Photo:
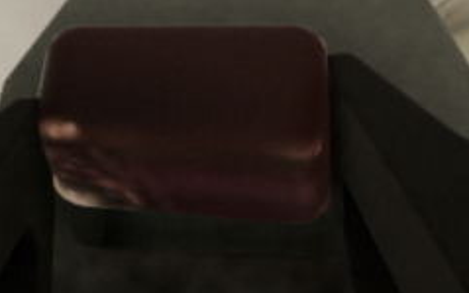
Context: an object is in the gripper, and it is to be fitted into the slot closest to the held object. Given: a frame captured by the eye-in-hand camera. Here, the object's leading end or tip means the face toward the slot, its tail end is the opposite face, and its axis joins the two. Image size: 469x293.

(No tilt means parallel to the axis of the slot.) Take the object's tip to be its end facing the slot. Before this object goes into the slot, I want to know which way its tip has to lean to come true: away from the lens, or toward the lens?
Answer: Toward the lens
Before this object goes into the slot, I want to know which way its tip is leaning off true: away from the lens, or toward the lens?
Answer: Away from the lens
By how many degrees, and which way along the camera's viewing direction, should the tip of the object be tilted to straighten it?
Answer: 10° toward the camera
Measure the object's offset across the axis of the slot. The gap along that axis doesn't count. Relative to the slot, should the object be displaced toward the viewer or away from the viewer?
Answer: Toward the viewer
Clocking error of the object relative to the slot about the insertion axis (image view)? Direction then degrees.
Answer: CW 2 deg
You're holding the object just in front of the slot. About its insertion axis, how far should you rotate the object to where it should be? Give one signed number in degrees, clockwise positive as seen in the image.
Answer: -2°
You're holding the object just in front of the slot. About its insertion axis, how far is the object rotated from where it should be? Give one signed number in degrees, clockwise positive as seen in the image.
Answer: +2°
